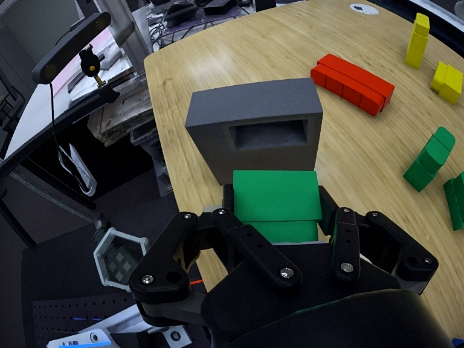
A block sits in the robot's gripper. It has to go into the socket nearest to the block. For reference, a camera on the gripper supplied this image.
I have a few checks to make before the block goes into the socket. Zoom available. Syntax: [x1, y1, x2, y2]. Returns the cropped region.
[190, 110, 380, 300]
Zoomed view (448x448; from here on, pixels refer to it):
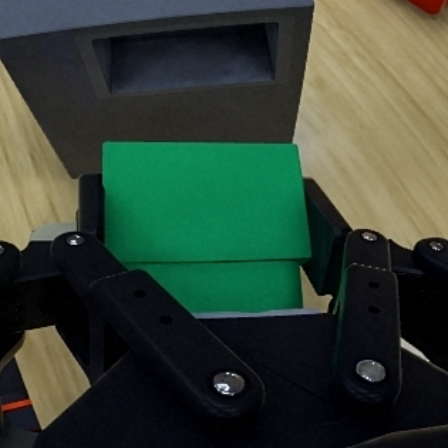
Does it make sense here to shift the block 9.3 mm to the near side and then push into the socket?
Not yet. Tilt the block's rear end 4° to the near side, pivoting on its leading end. Turn it 13° counterclockwise, as seen from its rear end. Then make that move, and guide it straight in.
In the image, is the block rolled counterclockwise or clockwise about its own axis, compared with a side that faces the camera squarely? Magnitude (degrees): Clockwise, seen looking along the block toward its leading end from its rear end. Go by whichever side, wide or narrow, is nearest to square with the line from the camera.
clockwise, 12°
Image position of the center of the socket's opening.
[188, 60]
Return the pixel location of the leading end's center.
[195, 163]
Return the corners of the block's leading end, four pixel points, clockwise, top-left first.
[102, 141], [298, 143], [270, 180], [102, 180]
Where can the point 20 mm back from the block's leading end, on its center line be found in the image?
[199, 219]
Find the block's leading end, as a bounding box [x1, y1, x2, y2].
[102, 141, 298, 180]
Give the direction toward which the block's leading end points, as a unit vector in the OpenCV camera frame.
[0.01, -0.90, 0.43]
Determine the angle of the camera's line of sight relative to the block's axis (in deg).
66°
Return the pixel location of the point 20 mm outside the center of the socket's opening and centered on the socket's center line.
[191, 105]
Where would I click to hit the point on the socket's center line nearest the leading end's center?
[194, 149]
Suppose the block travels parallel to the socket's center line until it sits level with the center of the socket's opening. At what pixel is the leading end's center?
[190, 75]
